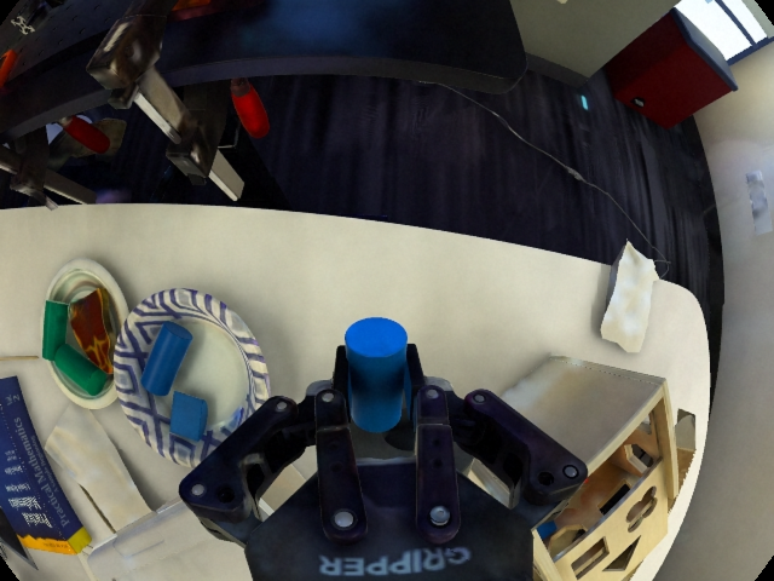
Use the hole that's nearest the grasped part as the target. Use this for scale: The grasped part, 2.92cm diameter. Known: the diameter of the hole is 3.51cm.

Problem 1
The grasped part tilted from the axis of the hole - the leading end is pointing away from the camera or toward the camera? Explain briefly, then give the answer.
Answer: If it were straight, the grasped part would be seen about 41° from end-on
It's seen about 37° from end-on
Its tail end leans 41 - 37 = 4° toward the camera, so its leading end points away from the camera
Final answer: away
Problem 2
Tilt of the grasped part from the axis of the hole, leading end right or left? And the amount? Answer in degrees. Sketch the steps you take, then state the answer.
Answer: Leading end at (376,412)
50 mm back along its center line: (376,350)
If it were straight, that would be at (374,345)
The difference has a component of 2.0 px right
At about 2.05 px/mm, that's 2.0 / 2.05 = 1.0 mm
Its tail end leans asin(1.0 / 50) = 1° that way, so its leading end points left
Final answer: left, 1 degree
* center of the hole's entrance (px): (409,428)
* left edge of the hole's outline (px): (380,427)
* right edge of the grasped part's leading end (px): (401,413)
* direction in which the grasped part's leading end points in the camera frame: [-0.02, 0.85, 0.53]
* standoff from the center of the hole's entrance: 16.5 mm
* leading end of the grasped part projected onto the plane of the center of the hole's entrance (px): (376,429)
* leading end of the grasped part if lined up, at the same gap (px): (410,411)
